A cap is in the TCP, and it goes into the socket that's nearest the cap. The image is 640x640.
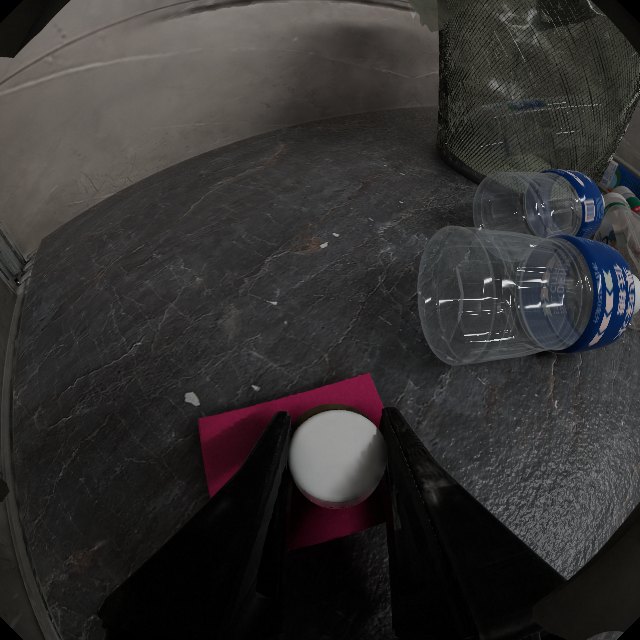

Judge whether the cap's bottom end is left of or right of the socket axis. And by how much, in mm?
Right, 1.4 mm
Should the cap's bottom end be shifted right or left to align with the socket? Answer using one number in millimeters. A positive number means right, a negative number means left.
-1.4
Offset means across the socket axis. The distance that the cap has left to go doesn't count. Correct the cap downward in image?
No
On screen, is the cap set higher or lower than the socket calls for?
lower
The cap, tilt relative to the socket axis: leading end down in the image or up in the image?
Down
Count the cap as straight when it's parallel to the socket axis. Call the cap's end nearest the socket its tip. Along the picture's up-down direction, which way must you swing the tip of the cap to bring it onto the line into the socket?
Upward
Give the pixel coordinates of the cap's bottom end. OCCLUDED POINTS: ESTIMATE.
(337, 466)
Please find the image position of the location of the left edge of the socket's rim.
(290, 448)
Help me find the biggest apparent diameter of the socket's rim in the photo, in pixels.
86 px
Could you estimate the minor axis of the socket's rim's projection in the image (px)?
81 px
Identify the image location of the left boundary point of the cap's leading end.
(292, 466)
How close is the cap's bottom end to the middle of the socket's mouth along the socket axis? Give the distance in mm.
Hard to tell when looking along the axis: about 2 to 14 mm. A look from the side would help.
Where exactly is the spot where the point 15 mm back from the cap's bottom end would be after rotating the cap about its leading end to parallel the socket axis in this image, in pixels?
(337, 458)
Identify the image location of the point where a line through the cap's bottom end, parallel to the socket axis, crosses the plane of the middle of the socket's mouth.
(337, 469)
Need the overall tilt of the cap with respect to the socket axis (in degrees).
6°
